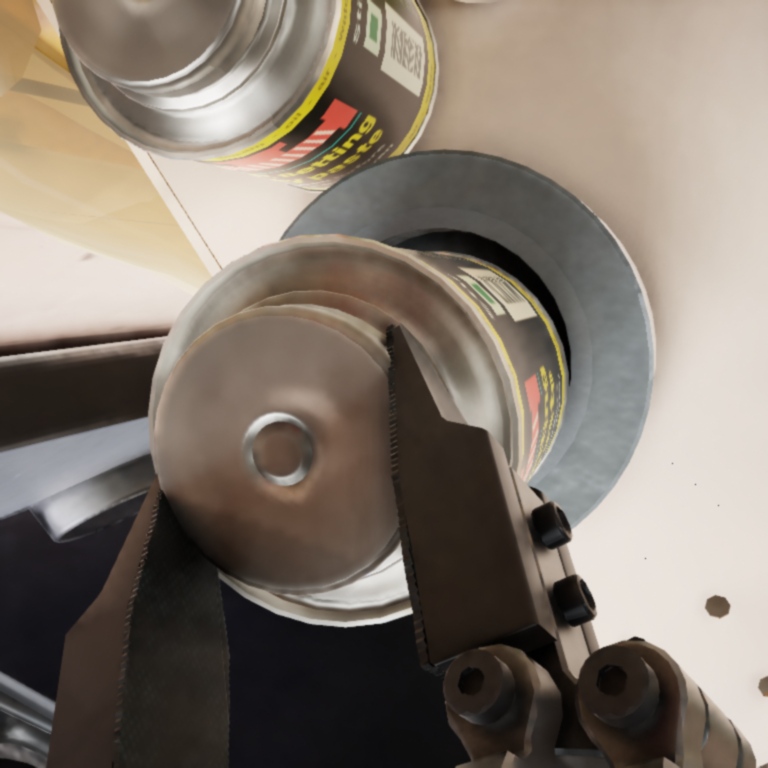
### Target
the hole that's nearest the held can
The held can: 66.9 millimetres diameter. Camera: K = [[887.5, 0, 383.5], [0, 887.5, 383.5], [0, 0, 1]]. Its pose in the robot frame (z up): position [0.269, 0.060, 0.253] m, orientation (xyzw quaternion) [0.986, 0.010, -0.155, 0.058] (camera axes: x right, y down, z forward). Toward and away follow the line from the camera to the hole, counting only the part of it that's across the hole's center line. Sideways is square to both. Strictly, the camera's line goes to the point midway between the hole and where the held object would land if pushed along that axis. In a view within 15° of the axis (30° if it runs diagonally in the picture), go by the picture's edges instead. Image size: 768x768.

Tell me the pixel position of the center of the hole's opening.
(434, 364)
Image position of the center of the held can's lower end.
(435, 384)
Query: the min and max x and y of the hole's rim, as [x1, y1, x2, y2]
[309, 228, 570, 496]
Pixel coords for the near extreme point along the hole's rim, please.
(561, 313)
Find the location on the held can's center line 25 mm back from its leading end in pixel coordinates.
(409, 396)
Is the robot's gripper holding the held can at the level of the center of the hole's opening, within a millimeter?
yes
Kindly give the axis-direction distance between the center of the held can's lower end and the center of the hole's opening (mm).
1
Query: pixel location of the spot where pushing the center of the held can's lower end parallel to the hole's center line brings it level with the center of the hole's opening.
(436, 383)
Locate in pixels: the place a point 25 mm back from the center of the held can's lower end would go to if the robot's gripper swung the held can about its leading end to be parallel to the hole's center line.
(407, 396)
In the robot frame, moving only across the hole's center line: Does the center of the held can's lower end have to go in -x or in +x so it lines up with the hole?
-x
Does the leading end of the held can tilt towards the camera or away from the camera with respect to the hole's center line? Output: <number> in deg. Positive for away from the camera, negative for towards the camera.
0.9
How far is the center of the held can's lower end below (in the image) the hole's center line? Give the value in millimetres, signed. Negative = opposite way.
5
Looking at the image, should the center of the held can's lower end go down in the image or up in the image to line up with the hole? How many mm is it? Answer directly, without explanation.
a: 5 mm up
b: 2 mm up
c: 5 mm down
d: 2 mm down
a
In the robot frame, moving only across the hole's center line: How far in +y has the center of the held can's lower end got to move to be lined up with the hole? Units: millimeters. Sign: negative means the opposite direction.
5
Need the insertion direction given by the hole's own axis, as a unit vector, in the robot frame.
[0.00, 0.00, -1.00]
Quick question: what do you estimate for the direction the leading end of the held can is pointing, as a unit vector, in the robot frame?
[-0.02, -0.01, -1.00]
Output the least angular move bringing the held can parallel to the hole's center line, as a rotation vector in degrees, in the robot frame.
[0, -1, 0]
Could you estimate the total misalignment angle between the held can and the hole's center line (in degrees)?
0.9
